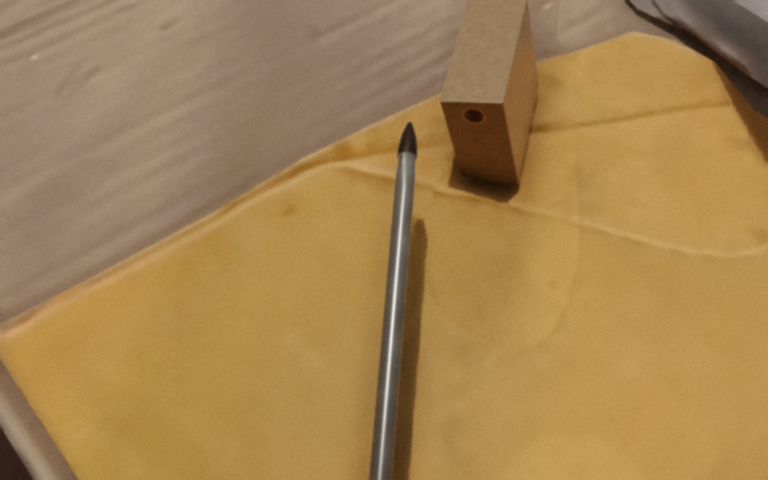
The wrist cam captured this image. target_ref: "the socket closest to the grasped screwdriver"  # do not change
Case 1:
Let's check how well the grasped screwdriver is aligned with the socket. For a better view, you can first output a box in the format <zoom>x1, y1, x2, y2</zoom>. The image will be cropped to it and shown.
<zoom>300, 10, 510, 220</zoom>
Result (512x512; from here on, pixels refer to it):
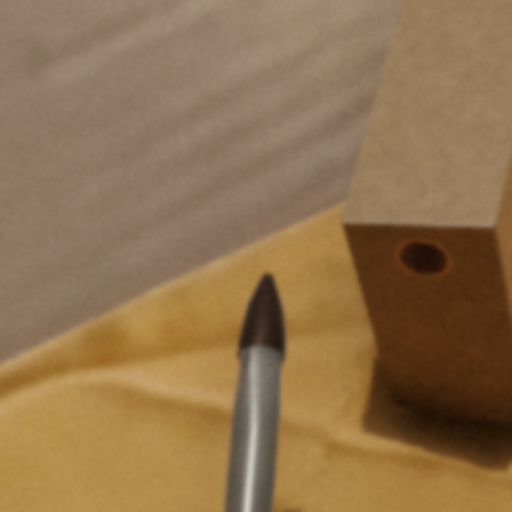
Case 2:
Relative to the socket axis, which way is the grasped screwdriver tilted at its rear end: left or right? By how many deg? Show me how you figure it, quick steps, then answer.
Leading end at (267, 276)
20 mm back along its center line: (254, 441)
If it were straight, that would be at (223, 427)
The difference has a component of 32.9 px right
At about 9.63 px/mm, that's 32.9 / 9.63 = 3.4 mm
Its rear end leans asin(3.4 / 20) = 10° that way, so its leading end points left
Final answer: right, 10 degrees
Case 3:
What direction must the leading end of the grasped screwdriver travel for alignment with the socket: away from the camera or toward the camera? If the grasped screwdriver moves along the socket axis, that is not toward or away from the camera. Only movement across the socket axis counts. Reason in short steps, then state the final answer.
Leading end at (267, 276), socket at (423, 258)
Gap along the axis ≈ 12.2 mm
Pushed straight in, it lands at (293, 191)
Its miss has a component of 31.8 px toward the camera
Scale that way ≈ 5.63 px/mm
Offset = 31.8 / 5.63 = 5.6 mm
Final answer: away
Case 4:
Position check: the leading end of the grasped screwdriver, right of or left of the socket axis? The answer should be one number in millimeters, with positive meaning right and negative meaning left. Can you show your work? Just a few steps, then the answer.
Leading end at (267, 276), socket at (423, 258)
Gap along the axis ≈ 12.2 mm
Pushed straight in, it lands at (293, 191)
Its miss has a component of 143.6 px left
Scale that way ≈ 8.93 px/mm
Offset = 143.6 / 8.93 = 16.1 mm
Final answer: -16.1
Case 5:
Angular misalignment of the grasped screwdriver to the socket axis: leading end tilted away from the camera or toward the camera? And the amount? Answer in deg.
toward, 4 degrees
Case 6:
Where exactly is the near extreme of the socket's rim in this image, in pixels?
(428, 243)
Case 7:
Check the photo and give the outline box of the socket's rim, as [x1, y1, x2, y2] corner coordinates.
[398, 242, 448, 274]
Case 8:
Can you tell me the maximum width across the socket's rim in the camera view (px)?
50 px
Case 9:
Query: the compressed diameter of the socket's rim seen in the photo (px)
31 px
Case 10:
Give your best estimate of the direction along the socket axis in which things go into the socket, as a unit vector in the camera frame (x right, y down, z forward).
[0.25, -0.85, 0.47]
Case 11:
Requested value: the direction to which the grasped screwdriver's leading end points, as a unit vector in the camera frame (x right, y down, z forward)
[0.08, -0.91, 0.40]
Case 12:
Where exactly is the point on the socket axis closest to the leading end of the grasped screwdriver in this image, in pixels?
(402, 344)
